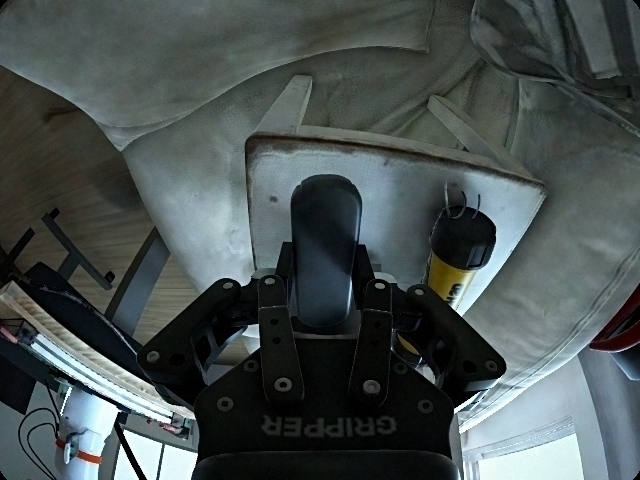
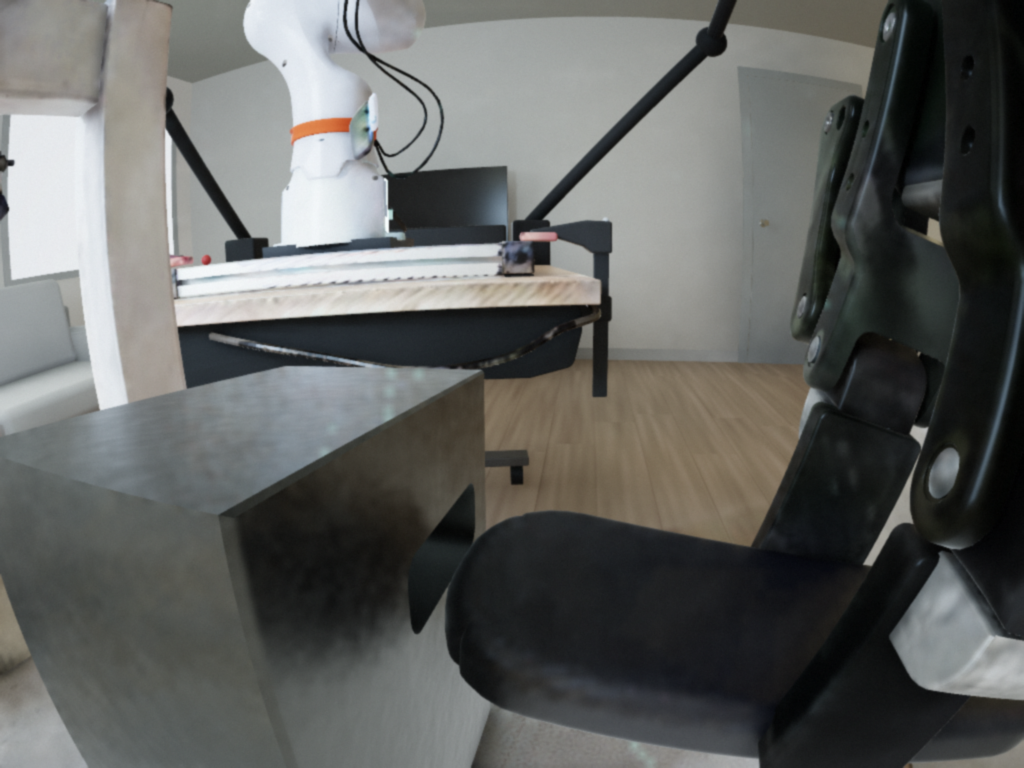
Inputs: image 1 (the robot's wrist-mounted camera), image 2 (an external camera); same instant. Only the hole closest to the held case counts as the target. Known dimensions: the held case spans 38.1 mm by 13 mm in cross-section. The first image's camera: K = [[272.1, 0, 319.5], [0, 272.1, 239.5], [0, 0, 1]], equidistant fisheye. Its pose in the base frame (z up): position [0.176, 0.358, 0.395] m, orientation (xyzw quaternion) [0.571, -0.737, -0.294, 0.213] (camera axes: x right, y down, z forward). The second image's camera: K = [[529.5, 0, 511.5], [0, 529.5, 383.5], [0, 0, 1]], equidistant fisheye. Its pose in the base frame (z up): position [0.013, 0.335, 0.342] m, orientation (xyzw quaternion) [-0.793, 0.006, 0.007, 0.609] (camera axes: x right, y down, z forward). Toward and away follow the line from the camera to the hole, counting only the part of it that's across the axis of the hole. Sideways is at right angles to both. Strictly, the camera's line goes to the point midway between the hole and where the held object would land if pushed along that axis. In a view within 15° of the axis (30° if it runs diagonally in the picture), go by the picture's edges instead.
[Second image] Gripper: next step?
Tilt the held case's tail end 10° toward the top of the picture, pivoting on its leading end. Twist it 14° clockwise, as seen from its tail end. Shift the held case 4.9 mm toward the top of the picture and 6.6 mm away from the viewer. Then guide it straight in.
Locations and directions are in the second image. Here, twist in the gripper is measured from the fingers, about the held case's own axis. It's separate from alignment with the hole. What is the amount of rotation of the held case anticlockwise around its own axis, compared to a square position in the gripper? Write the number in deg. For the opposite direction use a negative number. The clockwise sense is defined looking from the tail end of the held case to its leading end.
+7
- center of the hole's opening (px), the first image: (312, 325)
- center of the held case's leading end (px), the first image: (322, 322)
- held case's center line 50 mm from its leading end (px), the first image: (324, 272)
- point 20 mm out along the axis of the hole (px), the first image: (309, 311)
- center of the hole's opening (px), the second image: (448, 549)
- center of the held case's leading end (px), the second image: (458, 579)
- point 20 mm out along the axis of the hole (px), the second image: (562, 559)
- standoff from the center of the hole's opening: 4.1 mm
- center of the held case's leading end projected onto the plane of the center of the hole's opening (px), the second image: (433, 576)
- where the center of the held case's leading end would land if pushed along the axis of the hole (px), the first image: (323, 324)
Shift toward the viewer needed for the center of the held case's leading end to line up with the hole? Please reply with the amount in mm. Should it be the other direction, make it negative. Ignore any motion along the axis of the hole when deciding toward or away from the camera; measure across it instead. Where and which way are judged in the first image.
-1.3
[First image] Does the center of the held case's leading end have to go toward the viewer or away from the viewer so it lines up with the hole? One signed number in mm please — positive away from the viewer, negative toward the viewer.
+1.3
